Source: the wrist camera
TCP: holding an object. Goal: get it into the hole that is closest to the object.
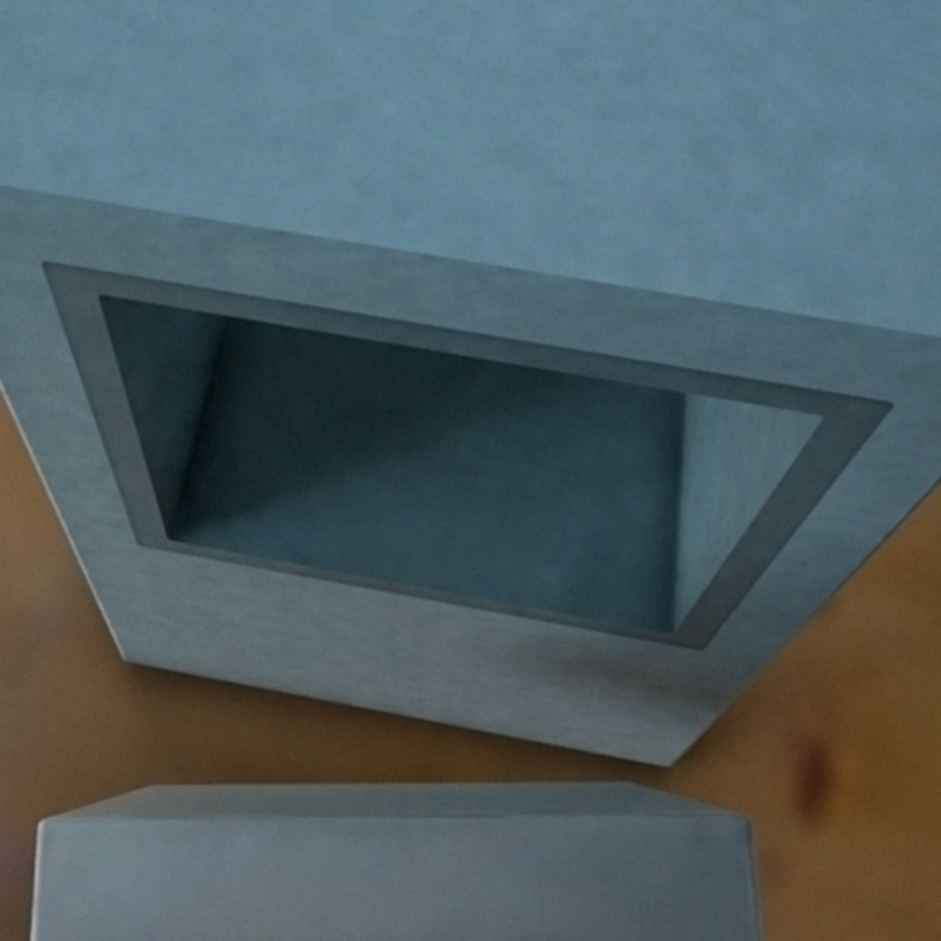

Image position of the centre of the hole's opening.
(430,490)

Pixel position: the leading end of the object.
(391,797)

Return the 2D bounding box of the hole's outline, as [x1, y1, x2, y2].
[97, 293, 824, 634]

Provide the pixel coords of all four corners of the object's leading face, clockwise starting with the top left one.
(37,819), (148,784), (633,781), (752,815)

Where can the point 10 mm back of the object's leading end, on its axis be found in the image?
(393,907)

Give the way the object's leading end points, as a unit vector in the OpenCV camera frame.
[-0.01, -0.93, 0.37]

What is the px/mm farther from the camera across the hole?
3.7

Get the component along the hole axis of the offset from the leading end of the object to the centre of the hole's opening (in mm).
26

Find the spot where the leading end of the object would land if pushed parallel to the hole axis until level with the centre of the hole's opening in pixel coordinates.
(428,553)

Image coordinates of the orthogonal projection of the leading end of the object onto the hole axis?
(389,756)

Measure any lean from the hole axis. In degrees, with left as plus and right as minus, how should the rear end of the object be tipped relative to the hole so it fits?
+11°

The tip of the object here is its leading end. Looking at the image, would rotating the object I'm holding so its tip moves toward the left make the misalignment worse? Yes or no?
Yes

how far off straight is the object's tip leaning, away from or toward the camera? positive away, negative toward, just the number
-13°

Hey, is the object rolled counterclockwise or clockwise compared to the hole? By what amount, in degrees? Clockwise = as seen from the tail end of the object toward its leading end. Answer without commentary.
1 deg counterclockwise

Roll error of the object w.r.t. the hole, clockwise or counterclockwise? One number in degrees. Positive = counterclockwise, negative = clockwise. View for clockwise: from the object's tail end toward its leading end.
1

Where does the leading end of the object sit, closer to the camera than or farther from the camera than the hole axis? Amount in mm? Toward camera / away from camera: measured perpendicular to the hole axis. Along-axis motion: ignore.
19 mm farther

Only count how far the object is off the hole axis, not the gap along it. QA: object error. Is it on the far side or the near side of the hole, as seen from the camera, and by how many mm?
Far side, 19 mm
